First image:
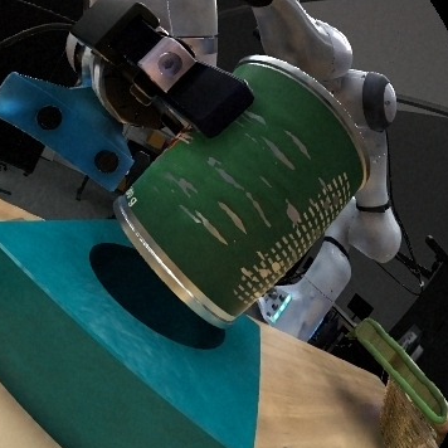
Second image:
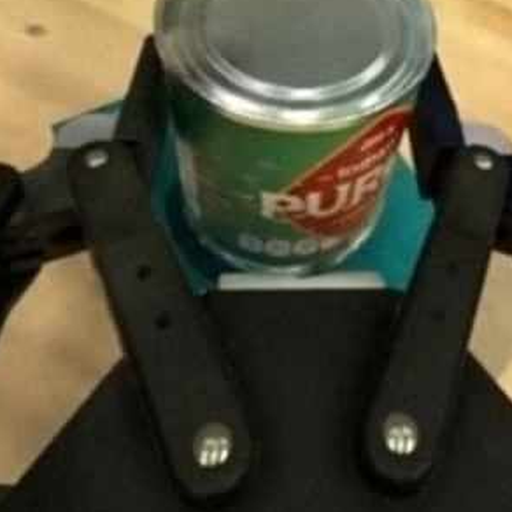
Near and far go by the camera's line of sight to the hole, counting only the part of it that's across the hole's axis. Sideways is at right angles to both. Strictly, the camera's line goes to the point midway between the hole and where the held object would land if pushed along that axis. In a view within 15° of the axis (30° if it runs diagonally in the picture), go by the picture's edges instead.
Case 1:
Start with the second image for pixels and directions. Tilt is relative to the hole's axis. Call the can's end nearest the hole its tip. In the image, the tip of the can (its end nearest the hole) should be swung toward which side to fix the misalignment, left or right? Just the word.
left
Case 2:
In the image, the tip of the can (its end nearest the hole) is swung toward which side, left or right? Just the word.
right
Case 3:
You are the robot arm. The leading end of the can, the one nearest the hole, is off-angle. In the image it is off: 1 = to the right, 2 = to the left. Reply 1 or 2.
1
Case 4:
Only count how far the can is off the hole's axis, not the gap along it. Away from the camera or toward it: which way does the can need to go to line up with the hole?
toward
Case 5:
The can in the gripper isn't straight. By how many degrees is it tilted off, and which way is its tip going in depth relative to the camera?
3°, tip toward the camera
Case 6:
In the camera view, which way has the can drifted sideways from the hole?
To the right
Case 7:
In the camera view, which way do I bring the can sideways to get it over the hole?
To the left
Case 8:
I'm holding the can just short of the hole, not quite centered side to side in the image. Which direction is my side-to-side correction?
Leftward.
